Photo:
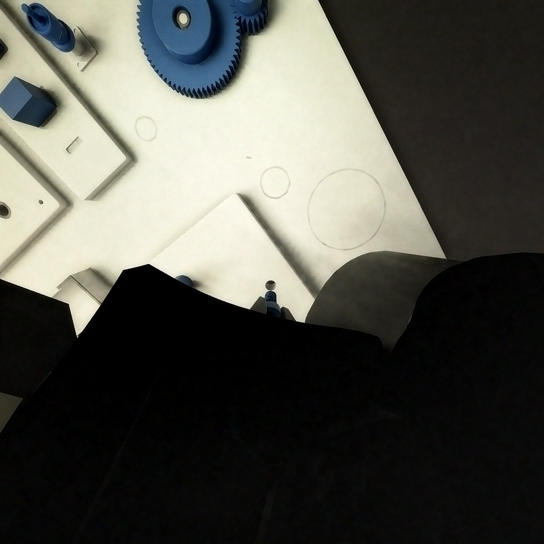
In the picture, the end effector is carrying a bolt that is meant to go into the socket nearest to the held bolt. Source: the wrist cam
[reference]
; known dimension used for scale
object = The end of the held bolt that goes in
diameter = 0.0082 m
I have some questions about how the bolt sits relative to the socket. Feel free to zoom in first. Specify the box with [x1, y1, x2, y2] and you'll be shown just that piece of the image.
[210, 260, 310, 360]
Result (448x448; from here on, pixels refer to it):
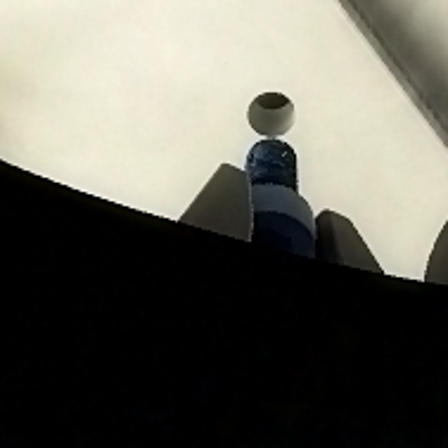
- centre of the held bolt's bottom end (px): [271, 159]
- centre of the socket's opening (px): [271, 114]
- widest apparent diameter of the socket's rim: 48 px
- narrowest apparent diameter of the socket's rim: 44 px
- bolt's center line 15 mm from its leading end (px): [270, 205]
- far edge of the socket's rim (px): [271, 137]
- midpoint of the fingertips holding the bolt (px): [258, 213]
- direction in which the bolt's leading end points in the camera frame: [0.01, -0.34, 0.94]
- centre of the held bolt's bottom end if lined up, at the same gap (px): [271, 178]
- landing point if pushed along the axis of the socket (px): [272, 98]
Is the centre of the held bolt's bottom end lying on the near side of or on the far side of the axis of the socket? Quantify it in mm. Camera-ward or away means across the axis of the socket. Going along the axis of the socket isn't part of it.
near side, 3 mm
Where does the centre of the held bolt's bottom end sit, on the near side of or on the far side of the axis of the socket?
near side
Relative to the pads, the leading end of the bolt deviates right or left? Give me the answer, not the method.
right
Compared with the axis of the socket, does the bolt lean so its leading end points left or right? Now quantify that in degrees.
0 degrees
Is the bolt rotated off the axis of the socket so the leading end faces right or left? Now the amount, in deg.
0 degrees
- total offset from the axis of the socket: 3 mm
